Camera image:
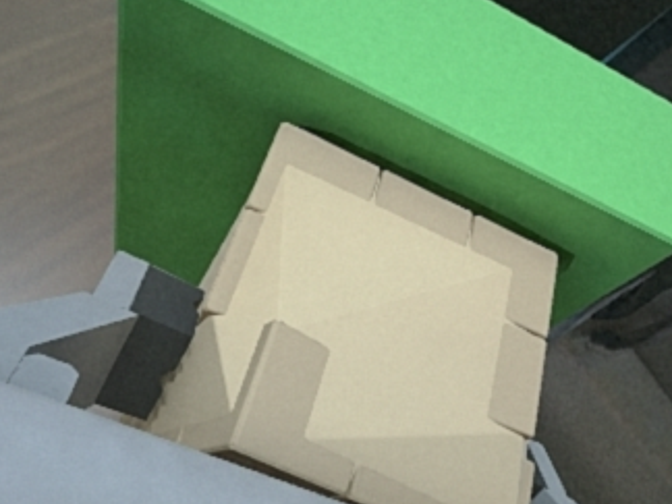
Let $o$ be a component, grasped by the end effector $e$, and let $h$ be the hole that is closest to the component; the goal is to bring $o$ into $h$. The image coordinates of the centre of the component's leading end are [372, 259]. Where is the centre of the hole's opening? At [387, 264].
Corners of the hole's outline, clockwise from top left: [293, 114], [588, 255], [446, 356], [234, 271]
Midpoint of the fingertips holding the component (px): [335, 381]
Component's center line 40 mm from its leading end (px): [319, 438]
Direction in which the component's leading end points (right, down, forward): [0.23, -0.86, 0.45]
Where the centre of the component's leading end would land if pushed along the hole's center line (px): [375, 248]
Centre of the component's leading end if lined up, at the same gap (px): [384, 274]

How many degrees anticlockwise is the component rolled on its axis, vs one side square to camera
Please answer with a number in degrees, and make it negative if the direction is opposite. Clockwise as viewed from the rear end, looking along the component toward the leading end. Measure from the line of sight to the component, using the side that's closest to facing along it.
-13.2

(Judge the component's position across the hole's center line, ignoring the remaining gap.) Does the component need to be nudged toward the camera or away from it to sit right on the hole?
Away from it

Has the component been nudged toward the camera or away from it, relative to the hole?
Toward it

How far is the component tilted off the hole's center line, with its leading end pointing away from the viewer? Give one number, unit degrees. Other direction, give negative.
-0.6

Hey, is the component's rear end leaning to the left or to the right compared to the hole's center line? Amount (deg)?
0.0 degrees
